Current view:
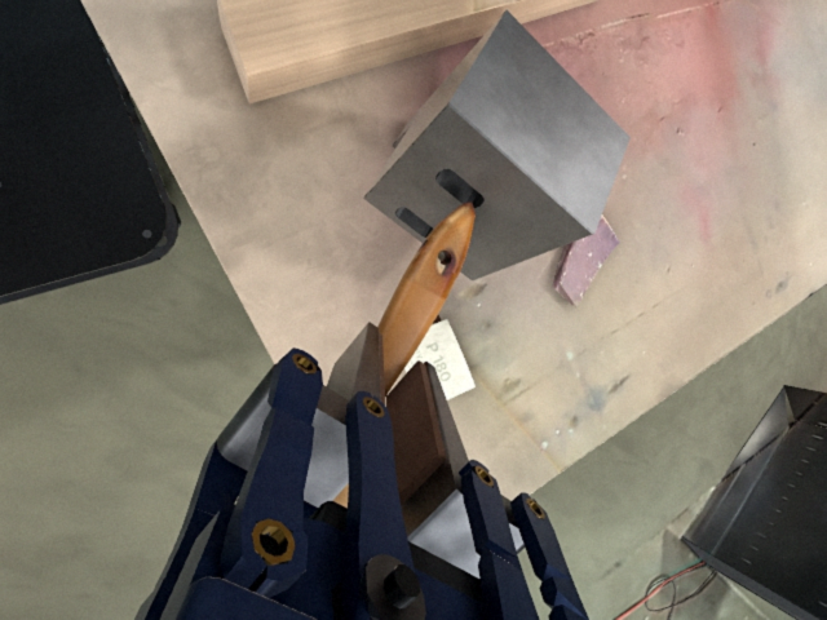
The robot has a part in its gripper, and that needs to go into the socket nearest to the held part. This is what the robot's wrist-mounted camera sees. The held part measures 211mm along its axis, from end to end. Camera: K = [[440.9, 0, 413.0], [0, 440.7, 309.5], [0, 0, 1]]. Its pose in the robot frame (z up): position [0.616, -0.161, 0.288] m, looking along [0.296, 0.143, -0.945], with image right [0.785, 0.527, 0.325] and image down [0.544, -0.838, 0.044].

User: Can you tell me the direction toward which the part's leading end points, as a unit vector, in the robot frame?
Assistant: [0.00, 0.98, -0.22]
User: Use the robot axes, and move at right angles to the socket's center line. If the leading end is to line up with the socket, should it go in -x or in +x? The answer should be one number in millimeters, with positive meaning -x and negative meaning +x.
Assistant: 7.4
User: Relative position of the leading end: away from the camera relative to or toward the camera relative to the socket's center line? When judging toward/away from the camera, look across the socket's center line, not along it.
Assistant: away
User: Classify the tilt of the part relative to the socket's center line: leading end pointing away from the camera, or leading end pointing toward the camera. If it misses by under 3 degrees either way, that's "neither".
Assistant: neither
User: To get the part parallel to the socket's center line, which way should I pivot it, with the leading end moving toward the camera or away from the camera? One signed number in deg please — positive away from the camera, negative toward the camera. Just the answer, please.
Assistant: 1
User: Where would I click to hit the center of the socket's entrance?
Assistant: [459, 189]
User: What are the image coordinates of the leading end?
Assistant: [470, 203]
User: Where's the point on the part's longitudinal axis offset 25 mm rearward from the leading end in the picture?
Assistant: [446, 247]
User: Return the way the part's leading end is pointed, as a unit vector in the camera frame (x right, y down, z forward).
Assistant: [0.45, -0.83, 0.35]
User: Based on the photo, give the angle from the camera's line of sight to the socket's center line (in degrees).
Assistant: 52
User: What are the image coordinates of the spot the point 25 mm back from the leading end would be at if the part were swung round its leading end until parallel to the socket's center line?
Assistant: [447, 247]
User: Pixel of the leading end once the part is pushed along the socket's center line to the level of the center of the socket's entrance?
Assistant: [472, 200]
